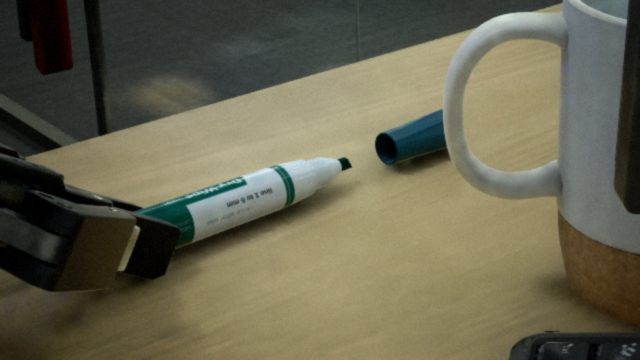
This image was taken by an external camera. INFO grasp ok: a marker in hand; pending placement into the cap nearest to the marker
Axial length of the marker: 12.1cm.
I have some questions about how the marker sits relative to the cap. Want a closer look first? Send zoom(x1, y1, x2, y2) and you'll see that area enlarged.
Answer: zoom(300, 110, 430, 240)
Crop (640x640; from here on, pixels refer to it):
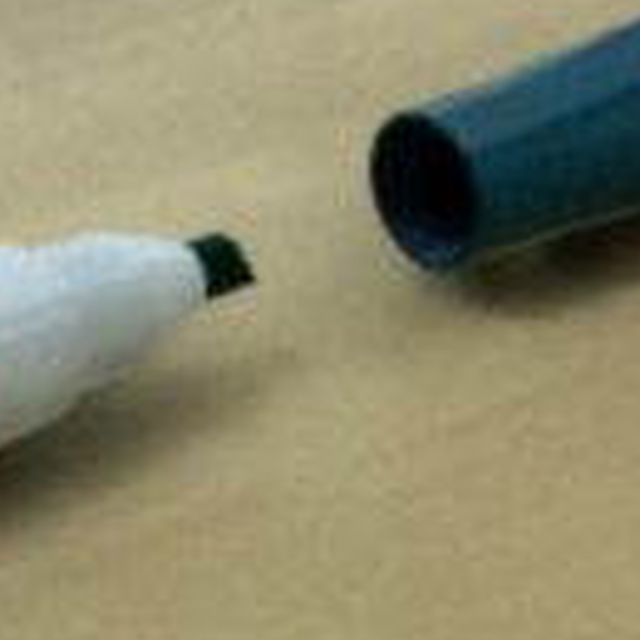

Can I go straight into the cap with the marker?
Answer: Yes. It's lined up and straight, so slide it straight in.
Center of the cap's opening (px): [425, 191]
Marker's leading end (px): [248, 263]
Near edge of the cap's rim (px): [470, 175]
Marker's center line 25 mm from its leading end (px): [24, 343]
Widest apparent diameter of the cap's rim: 150 px
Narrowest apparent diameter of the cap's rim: 94 px
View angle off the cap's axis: 51°
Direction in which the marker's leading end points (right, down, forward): [0.76, -0.27, 0.60]
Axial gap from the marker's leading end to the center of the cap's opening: 19.3 mm
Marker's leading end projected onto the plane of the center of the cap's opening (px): [415, 203]
